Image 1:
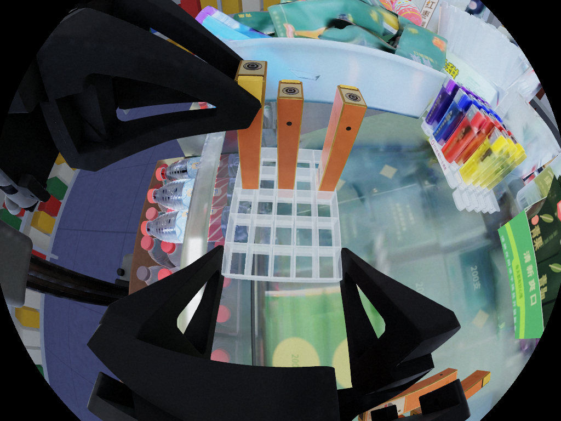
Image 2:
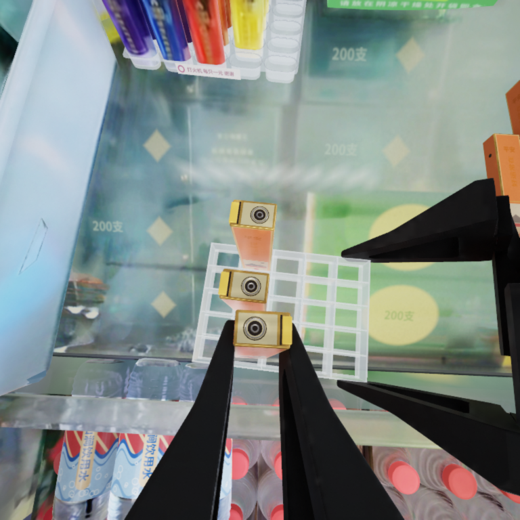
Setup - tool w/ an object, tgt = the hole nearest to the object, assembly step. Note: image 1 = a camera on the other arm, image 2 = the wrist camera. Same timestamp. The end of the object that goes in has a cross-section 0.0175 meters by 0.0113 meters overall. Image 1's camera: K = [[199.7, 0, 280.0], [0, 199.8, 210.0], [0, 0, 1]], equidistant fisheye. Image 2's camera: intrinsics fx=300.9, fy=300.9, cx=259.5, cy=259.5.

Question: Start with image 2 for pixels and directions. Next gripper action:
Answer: Tilt the object's tail end 5 degrees left and 6 degrees down in the image, pivoting on its leading end. Turn it 4 degrees clockwise, as seen from its tail end. Move the object 3 mm left and 4 mm down in the image. Then push it straight in.
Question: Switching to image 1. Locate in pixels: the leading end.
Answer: [251, 178]
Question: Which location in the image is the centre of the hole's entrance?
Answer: [246, 176]
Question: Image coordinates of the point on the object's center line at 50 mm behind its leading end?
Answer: [250, 125]
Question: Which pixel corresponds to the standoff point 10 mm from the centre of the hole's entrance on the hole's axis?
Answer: [244, 167]
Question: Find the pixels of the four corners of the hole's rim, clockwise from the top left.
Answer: [239, 166], [256, 166], [253, 187], [235, 187]
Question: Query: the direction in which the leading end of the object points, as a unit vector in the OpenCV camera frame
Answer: [-0.12, 0.38, 0.92]
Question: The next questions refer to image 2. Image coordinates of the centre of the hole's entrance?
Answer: [245, 354]
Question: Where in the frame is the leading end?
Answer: [250, 347]
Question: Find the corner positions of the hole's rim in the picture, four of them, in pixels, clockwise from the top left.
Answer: [230, 340], [263, 344], [260, 368], [227, 364]
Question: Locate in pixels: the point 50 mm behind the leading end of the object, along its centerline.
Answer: [256, 338]
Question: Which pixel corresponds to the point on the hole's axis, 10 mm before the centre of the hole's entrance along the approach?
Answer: [244, 355]
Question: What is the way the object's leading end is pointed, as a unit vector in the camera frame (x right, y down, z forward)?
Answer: [-0.07, 0.35, 0.94]
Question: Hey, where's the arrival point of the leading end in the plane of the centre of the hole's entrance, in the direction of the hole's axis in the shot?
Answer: [250, 347]
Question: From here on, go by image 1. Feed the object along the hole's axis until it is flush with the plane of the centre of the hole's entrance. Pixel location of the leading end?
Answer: [251, 179]
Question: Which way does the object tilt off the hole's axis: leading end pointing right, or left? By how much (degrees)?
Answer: left, 5 degrees
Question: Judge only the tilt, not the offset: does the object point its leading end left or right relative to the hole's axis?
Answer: left
